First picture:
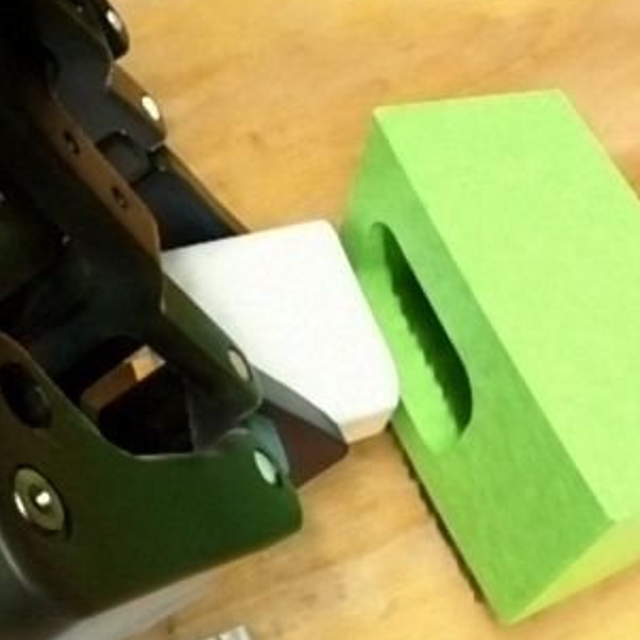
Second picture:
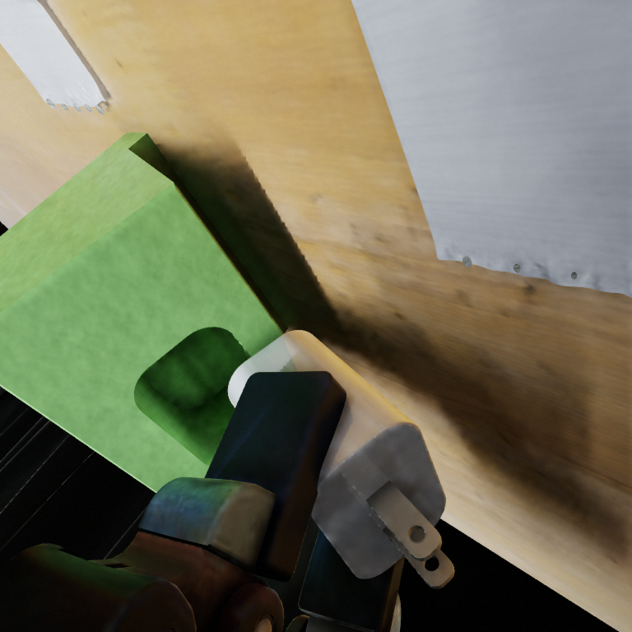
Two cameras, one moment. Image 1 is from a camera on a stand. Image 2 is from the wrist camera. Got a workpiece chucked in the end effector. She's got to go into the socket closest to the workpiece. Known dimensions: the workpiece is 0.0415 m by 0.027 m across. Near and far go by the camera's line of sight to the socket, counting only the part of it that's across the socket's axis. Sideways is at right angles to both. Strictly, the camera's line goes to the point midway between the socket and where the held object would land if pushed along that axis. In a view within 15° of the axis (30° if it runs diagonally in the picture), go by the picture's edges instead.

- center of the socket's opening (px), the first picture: (407, 339)
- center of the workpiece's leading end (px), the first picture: (347, 327)
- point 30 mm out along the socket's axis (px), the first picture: (251, 380)
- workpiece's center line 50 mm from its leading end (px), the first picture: (104, 390)
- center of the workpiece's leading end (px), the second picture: (293, 400)
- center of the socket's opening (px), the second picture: (218, 402)
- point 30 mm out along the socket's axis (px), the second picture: (269, 480)
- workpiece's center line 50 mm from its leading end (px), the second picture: (413, 537)
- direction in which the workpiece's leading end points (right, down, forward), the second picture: [-0.50, -0.40, 0.76]
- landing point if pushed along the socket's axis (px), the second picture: (287, 394)
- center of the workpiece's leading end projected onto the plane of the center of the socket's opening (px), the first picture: (361, 323)

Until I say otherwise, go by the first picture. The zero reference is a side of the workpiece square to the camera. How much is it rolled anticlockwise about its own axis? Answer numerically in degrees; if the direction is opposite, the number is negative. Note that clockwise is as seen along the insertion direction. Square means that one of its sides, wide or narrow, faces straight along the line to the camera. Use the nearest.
+24

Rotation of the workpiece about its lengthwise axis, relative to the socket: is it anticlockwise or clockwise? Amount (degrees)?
clockwise, 6°

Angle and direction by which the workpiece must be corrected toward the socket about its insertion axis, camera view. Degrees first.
6° counterclockwise

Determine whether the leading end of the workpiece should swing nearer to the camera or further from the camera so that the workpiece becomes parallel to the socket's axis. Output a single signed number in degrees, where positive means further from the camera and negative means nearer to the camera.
0

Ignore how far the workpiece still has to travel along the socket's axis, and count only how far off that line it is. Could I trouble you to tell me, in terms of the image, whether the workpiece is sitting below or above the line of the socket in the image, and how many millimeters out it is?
Above, 5 mm

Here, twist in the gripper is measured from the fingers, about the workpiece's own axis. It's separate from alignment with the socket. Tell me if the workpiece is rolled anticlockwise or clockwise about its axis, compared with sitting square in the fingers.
clockwise

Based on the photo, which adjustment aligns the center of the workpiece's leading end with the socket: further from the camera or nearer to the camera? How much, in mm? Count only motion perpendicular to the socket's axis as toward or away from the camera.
nearer, 20 mm

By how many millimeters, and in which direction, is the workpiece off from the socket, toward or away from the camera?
20 mm away from the camera

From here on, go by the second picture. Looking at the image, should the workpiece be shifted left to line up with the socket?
Yes

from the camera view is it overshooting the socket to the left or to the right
to the right
